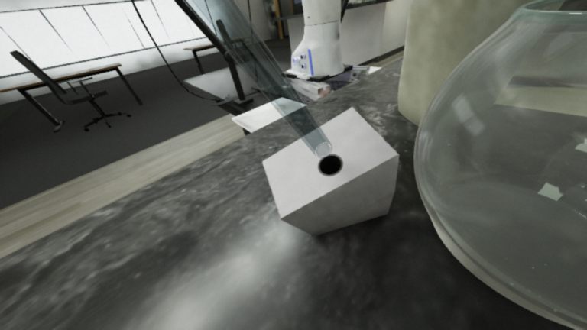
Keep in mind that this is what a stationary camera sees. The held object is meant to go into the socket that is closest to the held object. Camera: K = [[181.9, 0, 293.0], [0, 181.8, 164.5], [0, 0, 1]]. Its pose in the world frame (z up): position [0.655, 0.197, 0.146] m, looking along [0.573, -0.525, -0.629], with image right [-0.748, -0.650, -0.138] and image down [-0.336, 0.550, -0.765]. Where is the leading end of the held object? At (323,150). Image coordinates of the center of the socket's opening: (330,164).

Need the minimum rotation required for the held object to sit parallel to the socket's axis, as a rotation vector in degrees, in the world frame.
[4, -5, 2]
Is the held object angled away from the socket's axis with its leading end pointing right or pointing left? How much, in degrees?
right, 6°
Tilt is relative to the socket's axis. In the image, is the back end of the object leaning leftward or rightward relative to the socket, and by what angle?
Leftward, 6°
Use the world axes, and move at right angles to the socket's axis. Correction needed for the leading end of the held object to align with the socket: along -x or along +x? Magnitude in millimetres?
0 mm
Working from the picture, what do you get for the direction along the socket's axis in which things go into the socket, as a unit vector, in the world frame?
[0.00, -0.42, -0.91]
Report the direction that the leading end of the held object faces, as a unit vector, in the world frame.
[-0.09, -0.48, -0.87]
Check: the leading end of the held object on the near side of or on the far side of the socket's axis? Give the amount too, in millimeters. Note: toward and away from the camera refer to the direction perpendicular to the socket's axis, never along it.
0 mm
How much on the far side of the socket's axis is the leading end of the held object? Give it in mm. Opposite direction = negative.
0
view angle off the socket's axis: 31°
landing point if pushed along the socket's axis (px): (330,164)
